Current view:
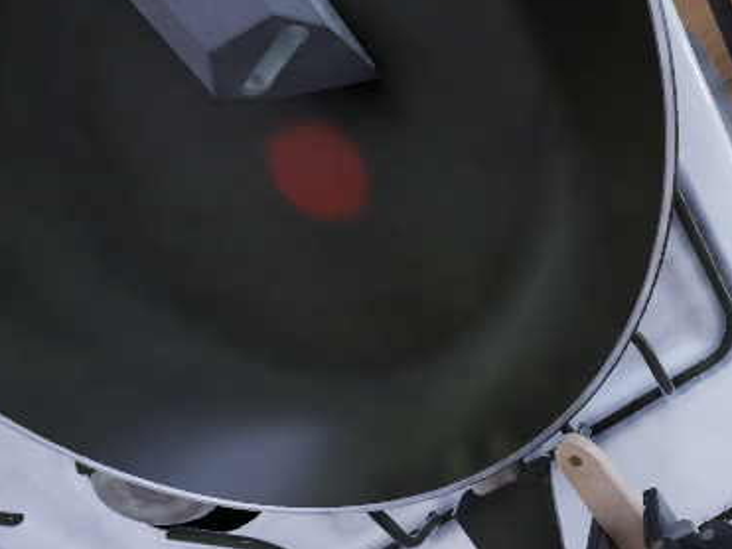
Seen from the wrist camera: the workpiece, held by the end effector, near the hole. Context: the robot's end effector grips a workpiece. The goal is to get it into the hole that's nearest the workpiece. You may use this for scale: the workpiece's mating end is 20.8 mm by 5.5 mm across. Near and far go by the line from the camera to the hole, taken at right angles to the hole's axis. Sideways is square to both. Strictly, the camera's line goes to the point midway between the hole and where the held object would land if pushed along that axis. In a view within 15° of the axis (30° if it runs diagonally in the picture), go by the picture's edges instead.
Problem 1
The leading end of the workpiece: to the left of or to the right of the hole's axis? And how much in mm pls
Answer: Left, 3 mm
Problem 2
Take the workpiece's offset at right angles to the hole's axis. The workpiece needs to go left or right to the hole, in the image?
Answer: Right
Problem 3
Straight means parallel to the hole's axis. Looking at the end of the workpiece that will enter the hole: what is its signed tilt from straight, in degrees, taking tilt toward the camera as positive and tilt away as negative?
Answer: -2.8°
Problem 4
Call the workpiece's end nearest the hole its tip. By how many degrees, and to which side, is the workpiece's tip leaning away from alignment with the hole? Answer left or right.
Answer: 2.2 degrees, right
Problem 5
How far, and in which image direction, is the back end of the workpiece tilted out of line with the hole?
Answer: 2.2° to the left
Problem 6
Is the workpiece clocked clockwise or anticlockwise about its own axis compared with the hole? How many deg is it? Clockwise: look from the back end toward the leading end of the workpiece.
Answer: Anticlockwise, 5.4 deg
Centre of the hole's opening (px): (273, 62)
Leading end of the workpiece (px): (564, 438)
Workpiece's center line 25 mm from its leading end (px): (597, 483)
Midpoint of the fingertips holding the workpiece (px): (633, 516)
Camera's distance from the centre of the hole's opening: 16.9 cm
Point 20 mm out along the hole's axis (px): (329, 132)
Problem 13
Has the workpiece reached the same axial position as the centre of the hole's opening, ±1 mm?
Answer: No
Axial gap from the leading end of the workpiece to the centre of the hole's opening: 144 mm
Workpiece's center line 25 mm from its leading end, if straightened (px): (598, 480)
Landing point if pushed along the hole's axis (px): (262, 68)
